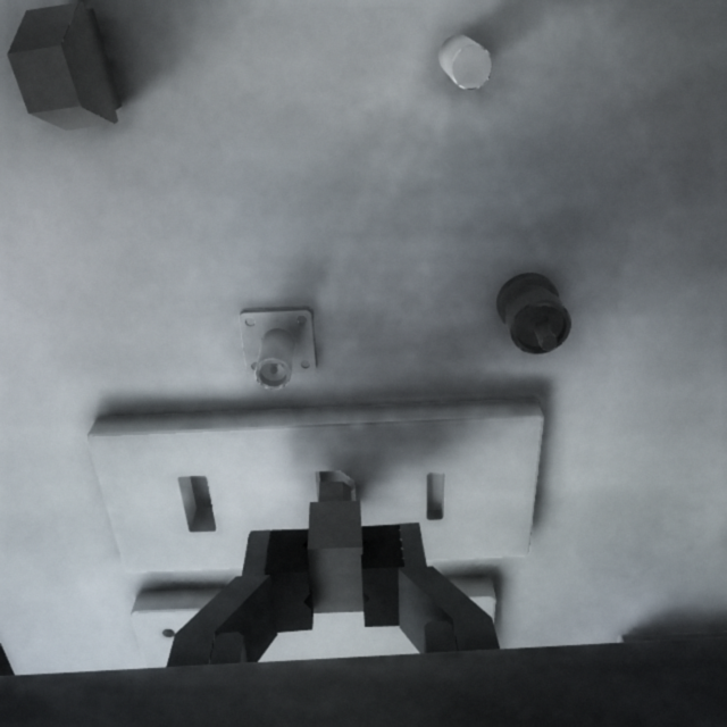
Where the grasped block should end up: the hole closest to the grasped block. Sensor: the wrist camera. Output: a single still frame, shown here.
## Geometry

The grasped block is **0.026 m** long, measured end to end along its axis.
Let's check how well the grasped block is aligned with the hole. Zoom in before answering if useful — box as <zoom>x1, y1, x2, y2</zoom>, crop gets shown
<zoom>280, 410, 450, 580</zoom>
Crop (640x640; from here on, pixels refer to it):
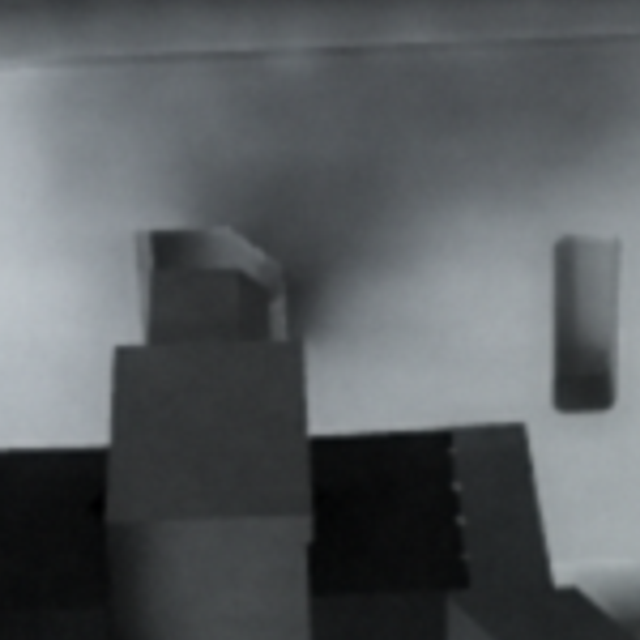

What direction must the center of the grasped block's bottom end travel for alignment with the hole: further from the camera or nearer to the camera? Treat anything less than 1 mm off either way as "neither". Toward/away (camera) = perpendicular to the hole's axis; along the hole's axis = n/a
further

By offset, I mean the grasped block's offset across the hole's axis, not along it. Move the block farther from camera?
Yes

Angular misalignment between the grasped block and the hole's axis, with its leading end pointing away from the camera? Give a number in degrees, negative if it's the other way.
0

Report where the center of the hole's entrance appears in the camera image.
[213, 333]

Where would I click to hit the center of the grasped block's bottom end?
[213, 360]

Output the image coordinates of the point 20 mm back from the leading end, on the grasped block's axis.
[214, 573]

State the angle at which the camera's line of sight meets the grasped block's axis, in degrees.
41 degrees

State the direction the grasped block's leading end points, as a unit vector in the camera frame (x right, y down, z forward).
[-0.04, -0.50, 0.87]

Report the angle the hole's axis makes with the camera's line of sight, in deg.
41 degrees

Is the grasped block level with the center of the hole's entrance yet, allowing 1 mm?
no

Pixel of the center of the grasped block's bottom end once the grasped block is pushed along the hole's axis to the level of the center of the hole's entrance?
[214, 317]

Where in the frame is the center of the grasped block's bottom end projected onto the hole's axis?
[212, 377]
